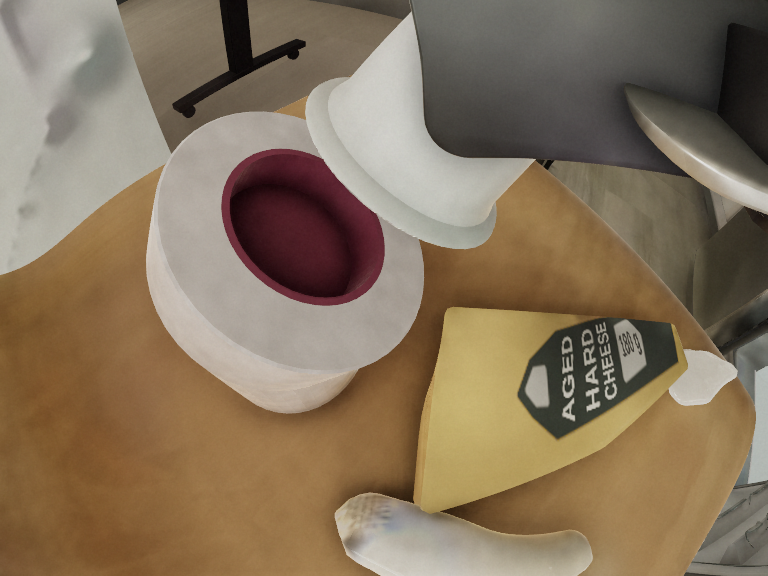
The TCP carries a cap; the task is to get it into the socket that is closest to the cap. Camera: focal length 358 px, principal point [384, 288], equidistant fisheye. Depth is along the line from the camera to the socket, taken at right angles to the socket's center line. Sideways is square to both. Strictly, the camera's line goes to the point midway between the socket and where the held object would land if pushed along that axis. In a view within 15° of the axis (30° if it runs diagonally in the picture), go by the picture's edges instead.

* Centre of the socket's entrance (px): [310, 218]
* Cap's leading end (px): [410, 153]
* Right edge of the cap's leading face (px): [491, 228]
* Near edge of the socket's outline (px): [261, 271]
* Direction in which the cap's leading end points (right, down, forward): [-0.54, 0.44, 0.71]
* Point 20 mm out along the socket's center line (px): [357, 167]
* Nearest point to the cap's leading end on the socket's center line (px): [398, 126]
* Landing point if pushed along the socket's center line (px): [316, 243]
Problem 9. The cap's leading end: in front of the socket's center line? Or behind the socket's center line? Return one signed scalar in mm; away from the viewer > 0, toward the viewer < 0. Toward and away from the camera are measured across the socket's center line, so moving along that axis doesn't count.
-4.4
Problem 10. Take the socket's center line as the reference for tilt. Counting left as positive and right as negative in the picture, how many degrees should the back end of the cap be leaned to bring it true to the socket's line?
-5°
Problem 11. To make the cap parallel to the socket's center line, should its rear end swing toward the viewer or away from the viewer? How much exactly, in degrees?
1° toward
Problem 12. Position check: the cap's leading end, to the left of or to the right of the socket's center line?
Right
